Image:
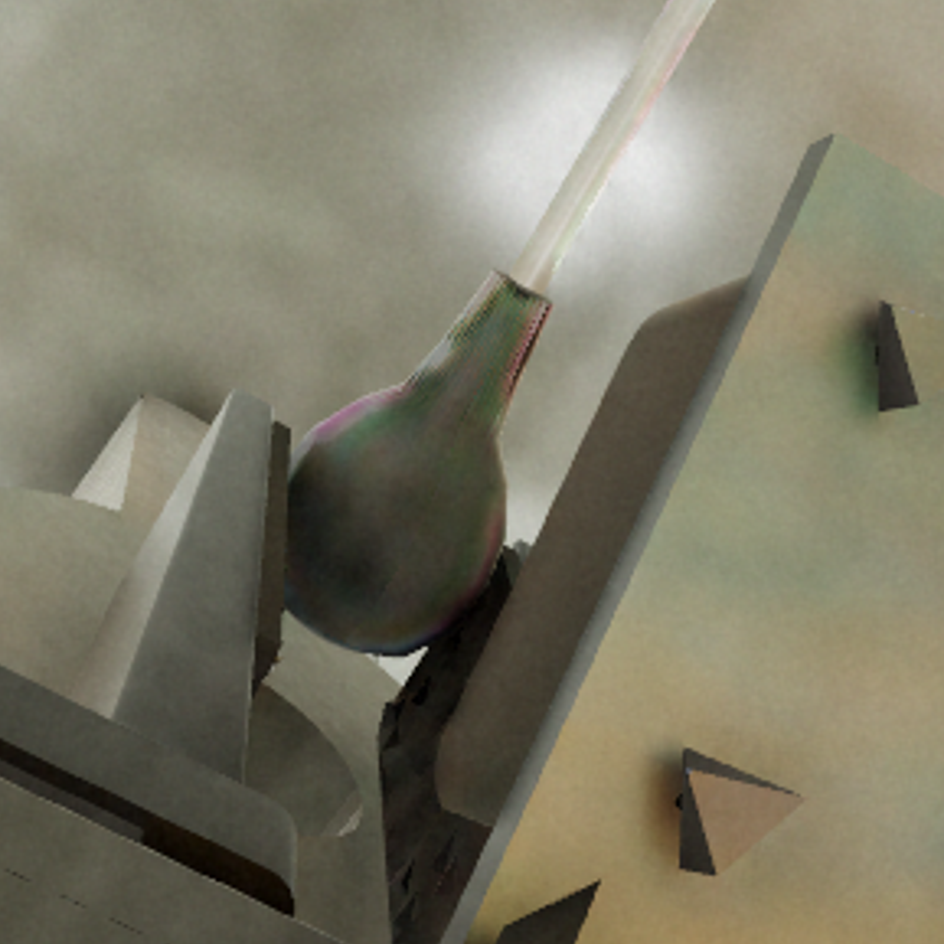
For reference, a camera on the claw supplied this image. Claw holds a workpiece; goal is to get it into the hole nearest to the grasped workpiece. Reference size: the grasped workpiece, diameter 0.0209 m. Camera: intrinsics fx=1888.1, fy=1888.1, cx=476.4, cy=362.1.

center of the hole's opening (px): (248, 738)
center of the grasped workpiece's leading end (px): (324, 628)
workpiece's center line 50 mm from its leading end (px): (611, 138)
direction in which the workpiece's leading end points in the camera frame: [-0.50, 0.85, 0.15]
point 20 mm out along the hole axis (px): (373, 569)
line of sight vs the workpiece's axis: 72°
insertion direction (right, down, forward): [-0.58, 0.79, 0.19]
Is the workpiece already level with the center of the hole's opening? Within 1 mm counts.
no
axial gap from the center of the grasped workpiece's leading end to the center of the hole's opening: 13 mm
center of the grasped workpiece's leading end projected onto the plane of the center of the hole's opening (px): (240, 742)
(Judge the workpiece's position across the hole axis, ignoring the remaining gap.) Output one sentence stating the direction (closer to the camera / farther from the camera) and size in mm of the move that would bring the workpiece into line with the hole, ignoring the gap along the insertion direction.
Move it 2 mm farther from the camera.
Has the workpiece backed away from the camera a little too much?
No
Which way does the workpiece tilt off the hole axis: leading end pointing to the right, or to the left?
right
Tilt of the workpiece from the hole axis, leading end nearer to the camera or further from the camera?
nearer
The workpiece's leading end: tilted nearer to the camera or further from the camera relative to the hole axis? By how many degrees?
nearer, 2°
